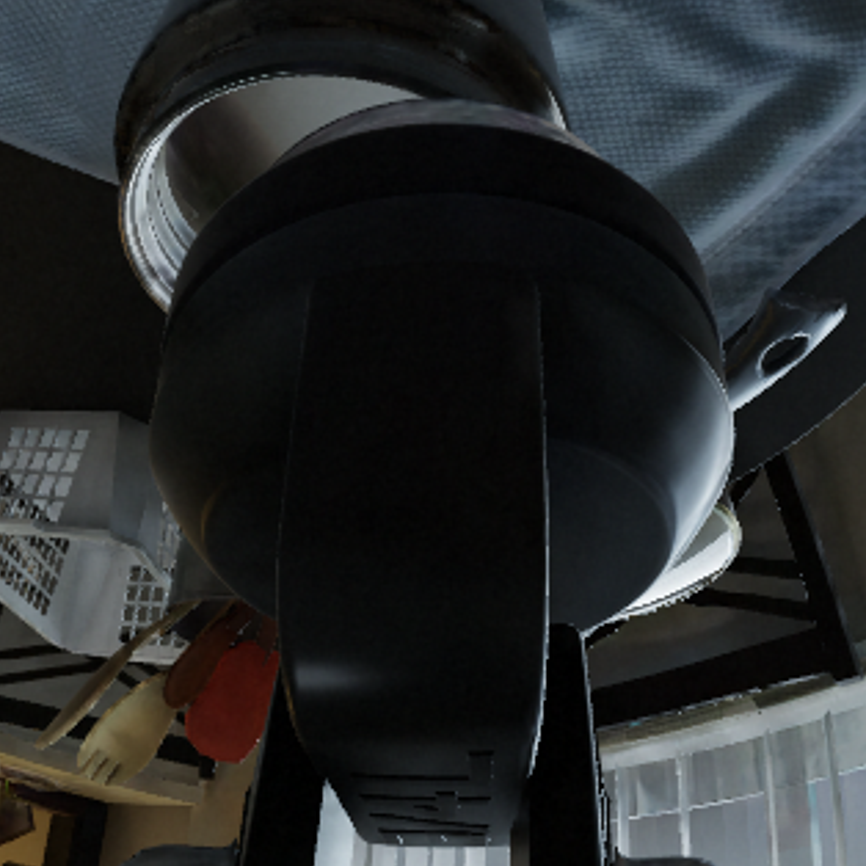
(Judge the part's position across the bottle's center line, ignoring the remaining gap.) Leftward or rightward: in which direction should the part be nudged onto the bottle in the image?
Leftward
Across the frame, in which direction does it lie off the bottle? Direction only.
right
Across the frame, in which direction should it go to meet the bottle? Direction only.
left
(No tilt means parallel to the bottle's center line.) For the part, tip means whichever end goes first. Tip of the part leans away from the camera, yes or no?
Yes
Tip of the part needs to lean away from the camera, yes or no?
No
